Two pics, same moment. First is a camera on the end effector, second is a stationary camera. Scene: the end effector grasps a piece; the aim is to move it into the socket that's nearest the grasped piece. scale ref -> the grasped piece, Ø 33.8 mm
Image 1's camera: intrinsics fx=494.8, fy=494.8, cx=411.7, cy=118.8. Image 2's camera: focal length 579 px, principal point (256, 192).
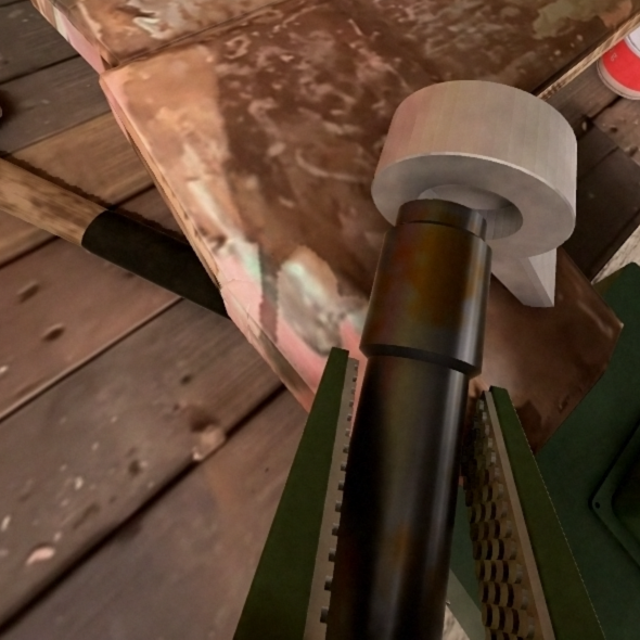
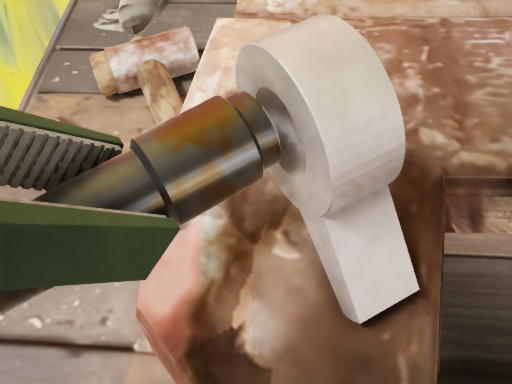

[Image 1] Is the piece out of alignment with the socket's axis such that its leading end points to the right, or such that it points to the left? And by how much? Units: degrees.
left, 2 deg
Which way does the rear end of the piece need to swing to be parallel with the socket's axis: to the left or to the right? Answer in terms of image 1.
left
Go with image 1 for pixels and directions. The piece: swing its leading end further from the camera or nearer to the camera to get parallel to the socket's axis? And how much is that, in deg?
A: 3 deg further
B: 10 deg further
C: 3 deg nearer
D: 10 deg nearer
A
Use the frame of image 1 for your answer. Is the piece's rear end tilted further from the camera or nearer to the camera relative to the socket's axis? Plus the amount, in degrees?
further, 3 deg
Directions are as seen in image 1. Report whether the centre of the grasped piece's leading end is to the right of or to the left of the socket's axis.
left
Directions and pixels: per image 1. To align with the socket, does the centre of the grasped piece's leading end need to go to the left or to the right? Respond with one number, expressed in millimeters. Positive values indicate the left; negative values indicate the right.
-8
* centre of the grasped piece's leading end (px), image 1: (442, 214)
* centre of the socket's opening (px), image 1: (468, 214)
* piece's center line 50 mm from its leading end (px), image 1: (415, 385)
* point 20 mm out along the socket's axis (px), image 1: (458, 272)
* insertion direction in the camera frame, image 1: [0.22, -0.76, 0.61]
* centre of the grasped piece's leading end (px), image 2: (263, 125)
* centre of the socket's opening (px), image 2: (279, 133)
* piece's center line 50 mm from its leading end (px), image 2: (139, 191)
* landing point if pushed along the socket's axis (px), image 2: (268, 122)
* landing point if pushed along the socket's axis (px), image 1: (444, 208)
